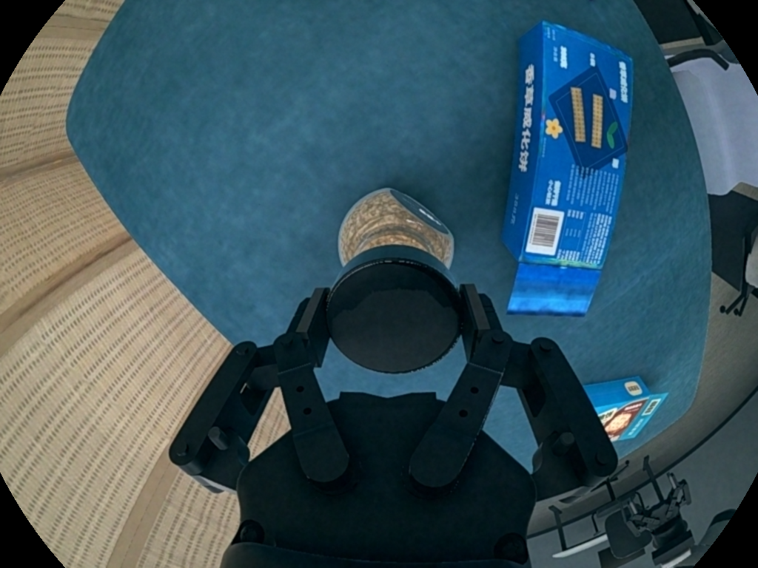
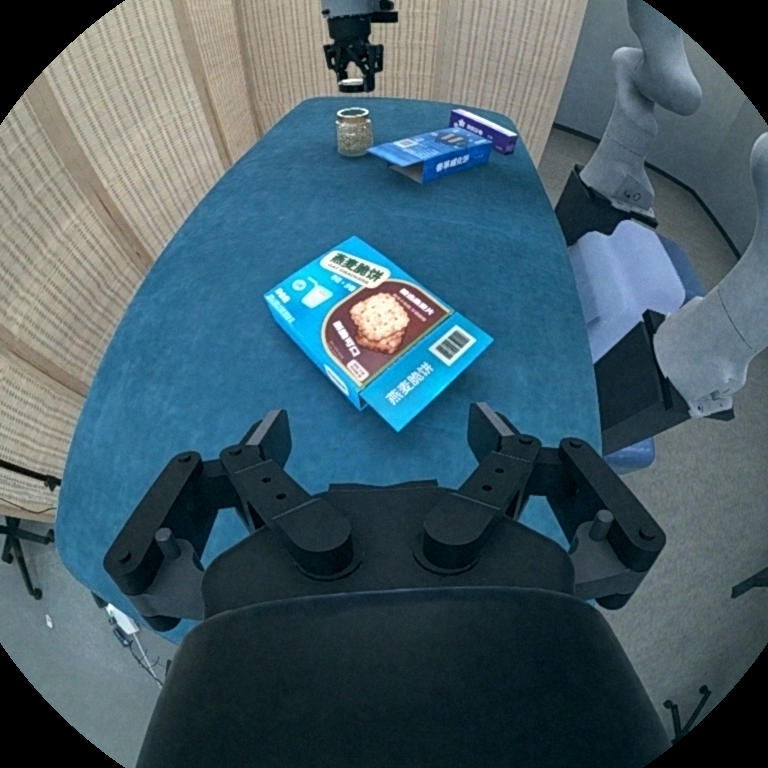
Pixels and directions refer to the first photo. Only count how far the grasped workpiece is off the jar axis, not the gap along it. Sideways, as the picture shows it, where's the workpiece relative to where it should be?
Too far right
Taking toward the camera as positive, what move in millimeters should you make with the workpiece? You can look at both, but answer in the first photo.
-7.1 mm
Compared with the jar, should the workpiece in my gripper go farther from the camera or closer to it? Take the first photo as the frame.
It should go farther from the camera.
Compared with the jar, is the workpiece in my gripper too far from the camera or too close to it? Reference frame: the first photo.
It's too close to the camera.
